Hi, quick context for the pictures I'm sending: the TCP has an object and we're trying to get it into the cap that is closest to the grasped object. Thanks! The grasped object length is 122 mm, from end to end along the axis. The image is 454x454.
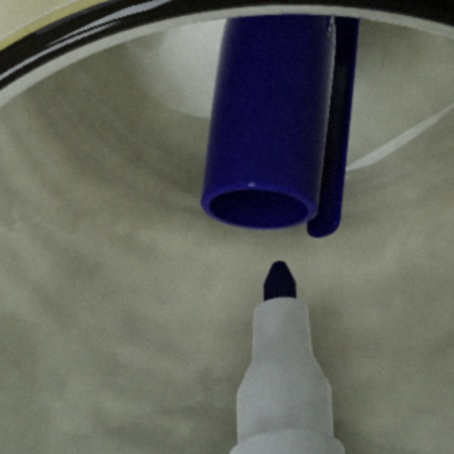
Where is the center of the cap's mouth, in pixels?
(258, 208)
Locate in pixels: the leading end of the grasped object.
(278, 261)
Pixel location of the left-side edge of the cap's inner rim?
(208, 205)
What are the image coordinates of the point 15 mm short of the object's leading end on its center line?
(282, 361)
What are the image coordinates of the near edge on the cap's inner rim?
(260, 189)
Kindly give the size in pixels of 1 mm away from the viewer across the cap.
2.8
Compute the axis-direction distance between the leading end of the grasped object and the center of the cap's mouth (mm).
5.3
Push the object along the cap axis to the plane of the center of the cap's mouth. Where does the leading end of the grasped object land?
(283, 223)
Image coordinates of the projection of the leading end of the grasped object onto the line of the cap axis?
(253, 248)
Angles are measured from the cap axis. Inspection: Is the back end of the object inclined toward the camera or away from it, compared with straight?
The back end is inclined 13° toward the camera.
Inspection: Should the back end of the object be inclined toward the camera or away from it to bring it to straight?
The back end should be inclined 13° away from the camera.
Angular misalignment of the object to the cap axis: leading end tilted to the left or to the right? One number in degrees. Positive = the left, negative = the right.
+8
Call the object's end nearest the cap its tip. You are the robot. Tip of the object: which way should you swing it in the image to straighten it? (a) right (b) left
a
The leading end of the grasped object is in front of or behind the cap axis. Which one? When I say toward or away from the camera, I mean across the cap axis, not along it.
behind
